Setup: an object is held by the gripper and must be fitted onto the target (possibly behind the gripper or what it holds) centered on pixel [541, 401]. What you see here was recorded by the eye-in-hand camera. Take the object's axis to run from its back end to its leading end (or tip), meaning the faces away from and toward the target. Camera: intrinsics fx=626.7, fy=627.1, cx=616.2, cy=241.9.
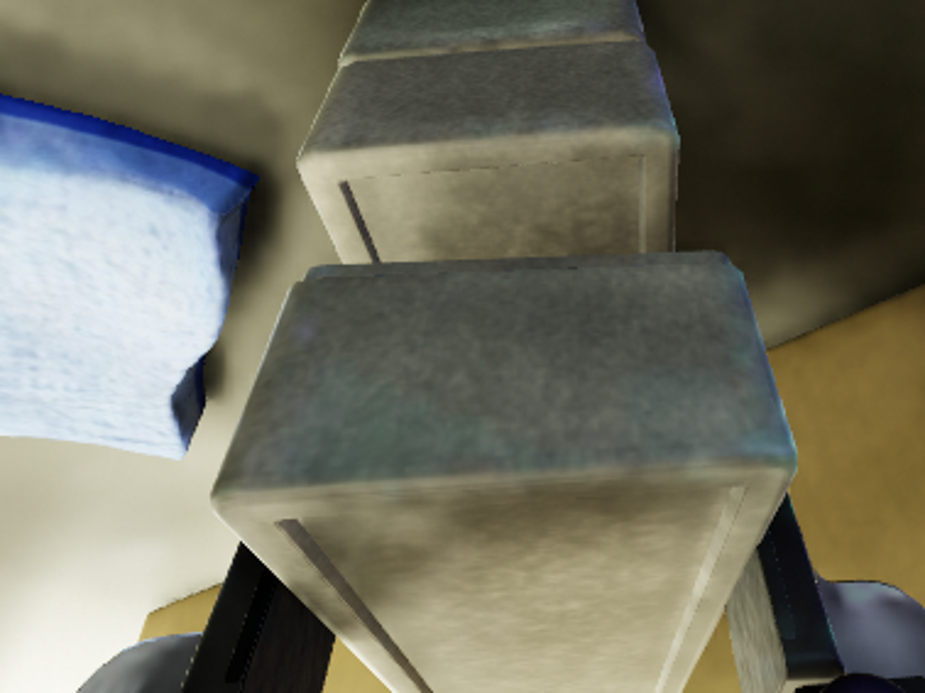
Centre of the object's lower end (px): [544, 486]
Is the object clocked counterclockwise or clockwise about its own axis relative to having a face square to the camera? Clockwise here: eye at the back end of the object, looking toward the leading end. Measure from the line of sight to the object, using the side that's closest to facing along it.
Counterclockwise
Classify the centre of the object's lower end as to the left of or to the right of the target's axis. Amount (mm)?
Right, 0.4 mm
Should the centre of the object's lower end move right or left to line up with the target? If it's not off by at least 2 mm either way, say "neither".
neither
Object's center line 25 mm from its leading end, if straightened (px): [546, 637]
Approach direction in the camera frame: [-0.10, -0.68, 0.72]
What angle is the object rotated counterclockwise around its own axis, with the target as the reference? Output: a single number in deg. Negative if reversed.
-4
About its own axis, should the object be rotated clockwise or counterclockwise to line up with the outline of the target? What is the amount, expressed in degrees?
Counterclockwise, 4°
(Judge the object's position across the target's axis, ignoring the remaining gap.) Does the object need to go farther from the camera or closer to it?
Closer to the camera, by 3.8 mm.
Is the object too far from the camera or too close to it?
Too far from the camera, by 3.8 mm.
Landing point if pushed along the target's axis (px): [543, 411]
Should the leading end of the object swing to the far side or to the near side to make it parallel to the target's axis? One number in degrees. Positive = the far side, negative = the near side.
1
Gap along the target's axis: 16.2 mm
